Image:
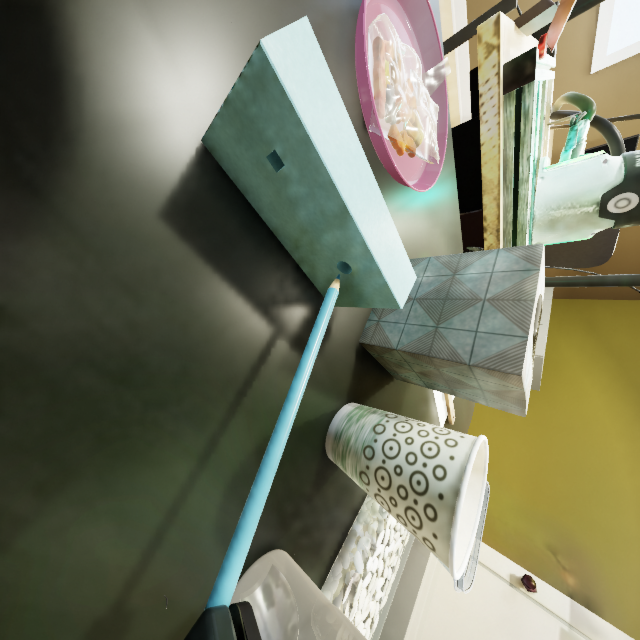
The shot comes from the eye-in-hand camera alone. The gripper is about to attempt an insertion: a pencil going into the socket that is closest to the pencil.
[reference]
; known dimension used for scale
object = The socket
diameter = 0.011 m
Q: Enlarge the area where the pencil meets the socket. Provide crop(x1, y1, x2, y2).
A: crop(280, 210, 380, 310)
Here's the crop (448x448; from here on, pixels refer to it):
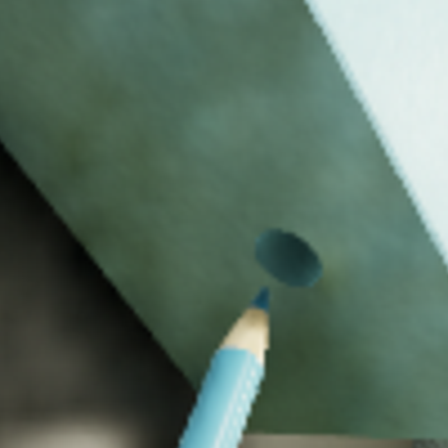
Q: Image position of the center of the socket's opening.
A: [287, 259]
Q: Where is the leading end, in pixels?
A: [266, 288]
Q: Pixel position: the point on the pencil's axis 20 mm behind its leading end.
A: [226, 396]
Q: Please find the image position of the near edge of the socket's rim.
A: [301, 238]
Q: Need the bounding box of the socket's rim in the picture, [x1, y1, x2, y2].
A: [253, 229, 322, 287]
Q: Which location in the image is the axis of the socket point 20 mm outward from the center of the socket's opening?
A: [221, 360]
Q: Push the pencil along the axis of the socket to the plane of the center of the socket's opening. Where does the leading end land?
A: [285, 259]
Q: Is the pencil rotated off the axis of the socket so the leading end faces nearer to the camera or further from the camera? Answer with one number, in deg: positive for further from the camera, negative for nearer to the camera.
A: 8
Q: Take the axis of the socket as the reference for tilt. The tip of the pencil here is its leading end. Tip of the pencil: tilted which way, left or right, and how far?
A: 10° to the left
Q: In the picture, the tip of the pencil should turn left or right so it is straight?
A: right
